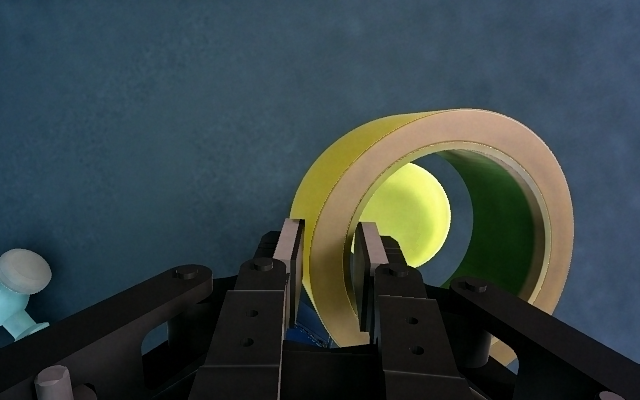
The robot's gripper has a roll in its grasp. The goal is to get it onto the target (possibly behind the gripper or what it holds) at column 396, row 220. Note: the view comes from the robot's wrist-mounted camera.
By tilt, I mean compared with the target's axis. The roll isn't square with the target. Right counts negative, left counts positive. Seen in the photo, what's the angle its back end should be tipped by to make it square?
19°
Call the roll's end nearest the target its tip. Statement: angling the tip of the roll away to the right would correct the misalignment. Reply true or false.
true
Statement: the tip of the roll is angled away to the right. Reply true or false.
false
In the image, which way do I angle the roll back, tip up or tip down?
Tip down
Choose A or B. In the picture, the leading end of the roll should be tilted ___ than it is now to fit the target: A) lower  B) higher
A
